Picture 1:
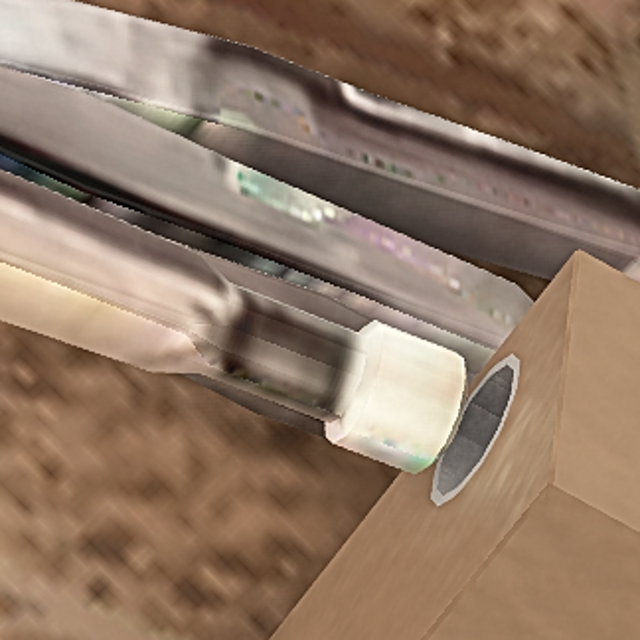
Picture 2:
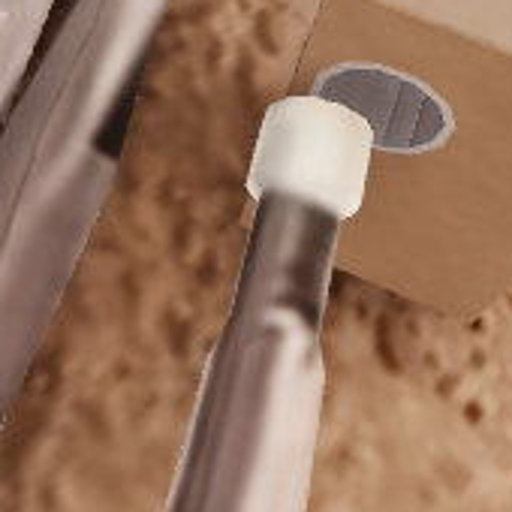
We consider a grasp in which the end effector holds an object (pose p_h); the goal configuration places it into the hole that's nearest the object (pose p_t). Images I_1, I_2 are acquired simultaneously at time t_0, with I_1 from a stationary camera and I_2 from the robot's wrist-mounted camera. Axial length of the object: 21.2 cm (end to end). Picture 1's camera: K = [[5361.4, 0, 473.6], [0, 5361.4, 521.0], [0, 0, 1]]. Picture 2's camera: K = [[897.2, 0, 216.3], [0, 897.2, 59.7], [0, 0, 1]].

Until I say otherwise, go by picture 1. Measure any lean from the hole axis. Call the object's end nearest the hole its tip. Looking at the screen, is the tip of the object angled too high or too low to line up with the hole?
Too high
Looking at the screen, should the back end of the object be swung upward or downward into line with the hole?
upward
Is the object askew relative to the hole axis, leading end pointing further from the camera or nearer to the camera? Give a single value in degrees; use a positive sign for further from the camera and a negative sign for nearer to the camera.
5
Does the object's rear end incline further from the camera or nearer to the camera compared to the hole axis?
nearer
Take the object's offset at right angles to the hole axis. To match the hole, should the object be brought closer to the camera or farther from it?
Closer
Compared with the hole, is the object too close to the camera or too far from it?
Too far
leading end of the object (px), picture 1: (445, 417)
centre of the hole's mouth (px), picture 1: (475, 430)
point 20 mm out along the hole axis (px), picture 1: (364, 369)
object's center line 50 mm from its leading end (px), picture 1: (156, 305)
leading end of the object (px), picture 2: (319, 118)
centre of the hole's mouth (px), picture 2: (380, 109)
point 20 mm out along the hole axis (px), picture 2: (348, 201)
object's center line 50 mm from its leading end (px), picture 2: (260, 388)
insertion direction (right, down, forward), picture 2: [0.37, -0.74, 0.56]
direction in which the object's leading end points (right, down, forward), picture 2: [0.25, -0.82, 0.52]
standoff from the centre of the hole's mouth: 2.1 mm
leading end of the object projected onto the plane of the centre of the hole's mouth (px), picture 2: (322, 109)
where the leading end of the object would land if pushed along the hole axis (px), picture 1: (456, 423)
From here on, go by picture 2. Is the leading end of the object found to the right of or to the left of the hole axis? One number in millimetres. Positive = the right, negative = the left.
-9.9
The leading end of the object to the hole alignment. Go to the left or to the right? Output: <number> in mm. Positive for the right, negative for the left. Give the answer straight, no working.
9.9
